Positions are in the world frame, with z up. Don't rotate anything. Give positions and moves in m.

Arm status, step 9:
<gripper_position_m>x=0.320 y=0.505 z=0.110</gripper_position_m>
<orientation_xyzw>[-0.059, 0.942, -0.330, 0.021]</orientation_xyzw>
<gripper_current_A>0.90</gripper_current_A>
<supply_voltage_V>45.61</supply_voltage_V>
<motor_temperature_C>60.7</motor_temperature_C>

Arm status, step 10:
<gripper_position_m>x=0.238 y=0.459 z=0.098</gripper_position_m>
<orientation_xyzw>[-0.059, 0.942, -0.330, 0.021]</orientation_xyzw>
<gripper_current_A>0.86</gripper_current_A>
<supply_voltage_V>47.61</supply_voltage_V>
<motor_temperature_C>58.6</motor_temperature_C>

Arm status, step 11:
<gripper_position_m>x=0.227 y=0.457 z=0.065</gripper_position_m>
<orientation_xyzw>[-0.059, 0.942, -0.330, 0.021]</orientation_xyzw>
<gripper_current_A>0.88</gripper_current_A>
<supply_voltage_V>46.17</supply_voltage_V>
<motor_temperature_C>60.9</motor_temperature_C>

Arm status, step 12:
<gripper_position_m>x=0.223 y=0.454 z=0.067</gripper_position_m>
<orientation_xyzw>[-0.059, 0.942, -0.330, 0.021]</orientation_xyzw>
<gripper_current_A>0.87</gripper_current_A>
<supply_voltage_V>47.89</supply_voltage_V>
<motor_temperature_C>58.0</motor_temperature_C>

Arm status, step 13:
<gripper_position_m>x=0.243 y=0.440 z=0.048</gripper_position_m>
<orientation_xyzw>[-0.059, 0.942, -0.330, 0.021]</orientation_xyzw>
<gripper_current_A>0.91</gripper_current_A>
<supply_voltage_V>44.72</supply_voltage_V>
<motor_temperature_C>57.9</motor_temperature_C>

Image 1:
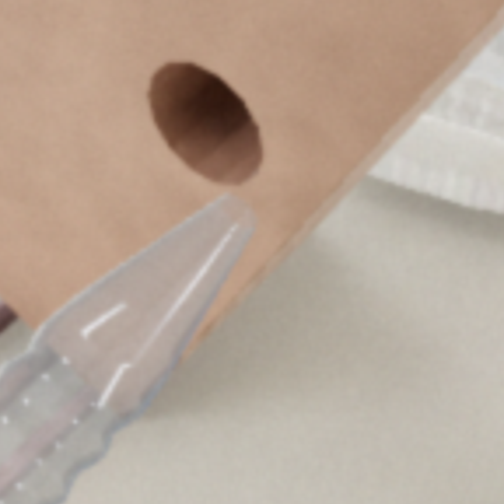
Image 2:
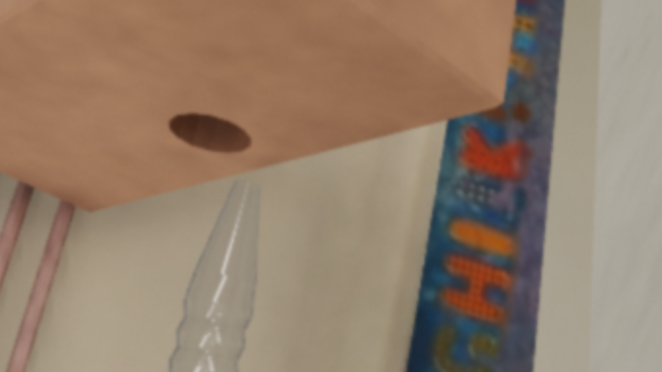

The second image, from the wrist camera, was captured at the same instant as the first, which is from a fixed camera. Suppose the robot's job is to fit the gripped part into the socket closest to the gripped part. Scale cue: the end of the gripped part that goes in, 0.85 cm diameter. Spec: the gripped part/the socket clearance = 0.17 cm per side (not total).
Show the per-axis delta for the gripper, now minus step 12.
x=0.020 y=-0.014 z=-0.019
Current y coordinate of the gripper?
0.440 m
